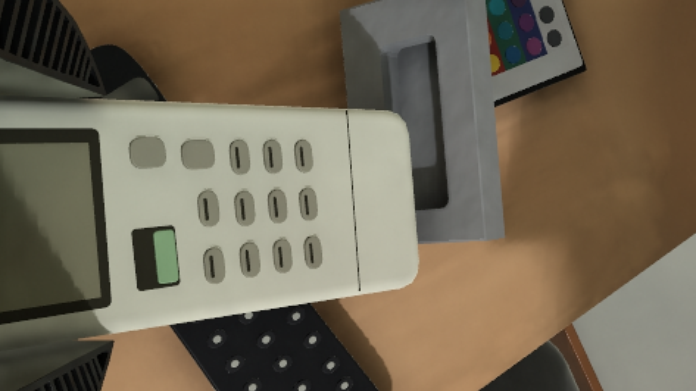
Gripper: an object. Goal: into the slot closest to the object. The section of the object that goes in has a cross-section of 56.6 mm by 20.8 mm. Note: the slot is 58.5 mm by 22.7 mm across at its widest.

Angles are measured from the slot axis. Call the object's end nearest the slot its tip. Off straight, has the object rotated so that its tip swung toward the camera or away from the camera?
Toward the camera
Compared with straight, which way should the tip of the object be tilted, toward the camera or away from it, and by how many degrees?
Away from the camera, 13°
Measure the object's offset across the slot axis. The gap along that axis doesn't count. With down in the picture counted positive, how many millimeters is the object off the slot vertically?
25 mm
